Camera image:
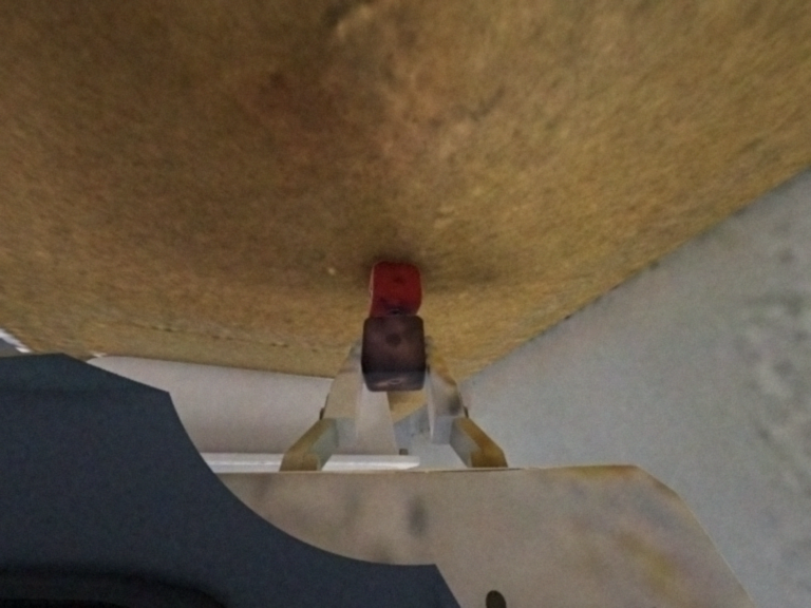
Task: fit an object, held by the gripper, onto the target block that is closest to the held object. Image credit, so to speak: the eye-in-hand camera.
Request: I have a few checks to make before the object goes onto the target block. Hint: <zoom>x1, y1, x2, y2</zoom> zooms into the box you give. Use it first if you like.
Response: <zoom>290, 230, 460, 400</zoom>
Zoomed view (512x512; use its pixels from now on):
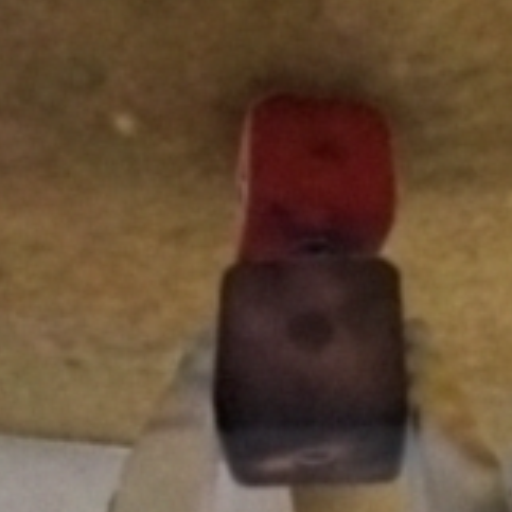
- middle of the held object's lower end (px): (313, 297)
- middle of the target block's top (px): (313, 250)
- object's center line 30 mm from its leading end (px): (313, 430)
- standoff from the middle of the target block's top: 15.0 mm
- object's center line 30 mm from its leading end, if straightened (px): (316, 433)
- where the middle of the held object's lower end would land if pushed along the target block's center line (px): (312, 237)

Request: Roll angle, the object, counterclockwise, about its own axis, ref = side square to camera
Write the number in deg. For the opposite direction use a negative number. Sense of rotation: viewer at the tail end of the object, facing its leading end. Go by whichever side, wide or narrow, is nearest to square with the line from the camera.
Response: 2

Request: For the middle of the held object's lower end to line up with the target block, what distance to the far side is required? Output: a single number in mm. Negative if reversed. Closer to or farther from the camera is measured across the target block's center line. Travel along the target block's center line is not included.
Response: 5.4

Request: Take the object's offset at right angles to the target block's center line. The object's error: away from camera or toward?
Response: Toward the camera.

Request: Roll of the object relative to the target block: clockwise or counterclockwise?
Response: counterclockwise

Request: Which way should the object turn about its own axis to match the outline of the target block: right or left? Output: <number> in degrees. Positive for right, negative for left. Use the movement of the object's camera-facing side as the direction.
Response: 12

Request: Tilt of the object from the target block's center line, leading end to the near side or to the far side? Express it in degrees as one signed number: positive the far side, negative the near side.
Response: 3

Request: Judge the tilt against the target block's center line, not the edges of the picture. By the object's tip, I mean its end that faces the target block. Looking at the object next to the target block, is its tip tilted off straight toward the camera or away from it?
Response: Its tip is tilted off away from the camera.
